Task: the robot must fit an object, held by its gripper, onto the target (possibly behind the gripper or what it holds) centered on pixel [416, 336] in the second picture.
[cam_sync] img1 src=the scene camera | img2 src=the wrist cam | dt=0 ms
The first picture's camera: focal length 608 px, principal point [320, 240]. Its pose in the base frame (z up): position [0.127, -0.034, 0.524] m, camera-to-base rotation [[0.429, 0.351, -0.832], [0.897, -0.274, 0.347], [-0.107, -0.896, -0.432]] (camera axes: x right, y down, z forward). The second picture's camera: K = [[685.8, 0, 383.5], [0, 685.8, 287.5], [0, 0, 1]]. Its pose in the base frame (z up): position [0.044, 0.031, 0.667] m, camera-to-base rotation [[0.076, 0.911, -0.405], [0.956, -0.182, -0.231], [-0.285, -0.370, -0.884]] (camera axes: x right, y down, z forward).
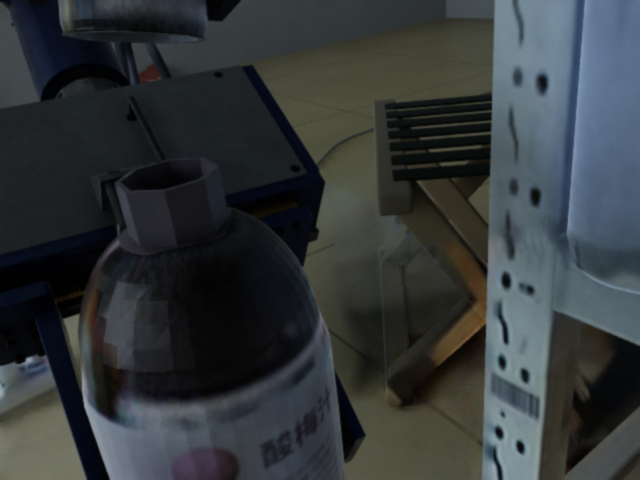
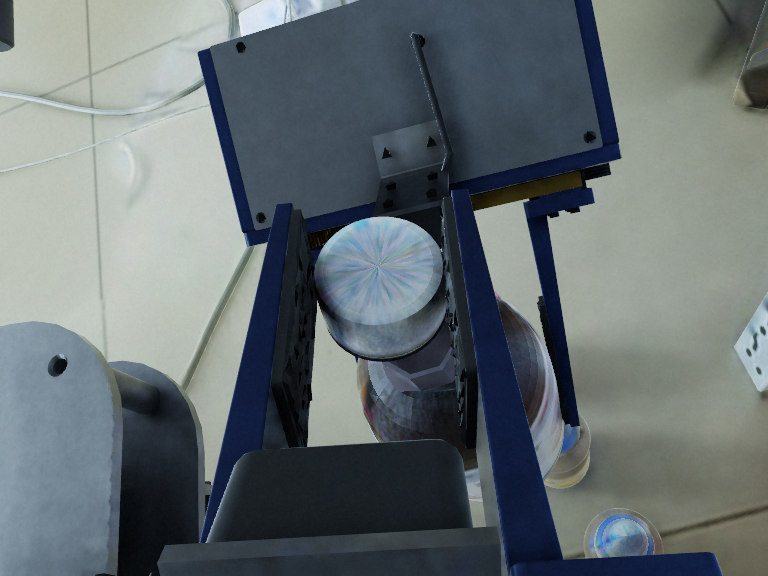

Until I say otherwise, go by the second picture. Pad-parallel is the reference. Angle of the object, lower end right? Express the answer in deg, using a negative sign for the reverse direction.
1

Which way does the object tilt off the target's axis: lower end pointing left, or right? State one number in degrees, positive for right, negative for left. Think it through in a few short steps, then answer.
Lower end at [385, 305]
10 mm back along its center line: [380, 284]
If it were straight, that would be at [373, 291]
The difference has a component of 7.2 px right
At about 3.93 px/mm, that's 7.2 / 3.93 = 1.8 mm
Its rear end leans asin(1.8 / 10) = 10° that way, so its lower end points left
Answer: -10

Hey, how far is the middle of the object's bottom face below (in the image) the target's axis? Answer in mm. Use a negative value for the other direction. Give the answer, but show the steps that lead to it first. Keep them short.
Lower end at [385, 305], target at [416, 336]
Gap along the axis ≈ 33.8 mm
Pushed straight on, it lands at [416, 344]
Its miss has a component of 8.4 px down in the image
Scale that way ≈ 3.16 px/mm
Offset = 8.4 / 3.16 = 2.7 mm
Answer: 2.7

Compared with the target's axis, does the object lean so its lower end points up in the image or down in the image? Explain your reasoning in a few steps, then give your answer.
Lower end at [385, 305]
10 mm back along its center line: [380, 284]
If it were straight, that would be at [373, 291]
The difference has a component of 5.8 px up in the image
At about 3.77 px/mm, that's 5.8 / 3.77 = 1.5 mm
Its rear end leans asin(1.5 / 10) = 9° that way, so its lower end points down in the image
Answer: Down

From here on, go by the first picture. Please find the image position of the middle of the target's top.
[166, 173]

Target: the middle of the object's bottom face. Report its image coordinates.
[136, 37]

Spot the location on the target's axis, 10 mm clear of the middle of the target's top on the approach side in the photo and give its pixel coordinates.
[157, 135]

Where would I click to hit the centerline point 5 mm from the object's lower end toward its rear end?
[135, 14]

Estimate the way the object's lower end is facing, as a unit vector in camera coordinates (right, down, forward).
[-0.01, 0.97, 0.24]

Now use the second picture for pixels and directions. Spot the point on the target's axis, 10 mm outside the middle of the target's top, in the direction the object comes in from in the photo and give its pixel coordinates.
[408, 325]

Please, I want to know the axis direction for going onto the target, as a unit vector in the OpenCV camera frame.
[0.28, 0.37, 0.88]

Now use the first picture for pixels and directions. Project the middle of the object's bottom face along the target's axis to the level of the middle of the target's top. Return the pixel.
[167, 176]
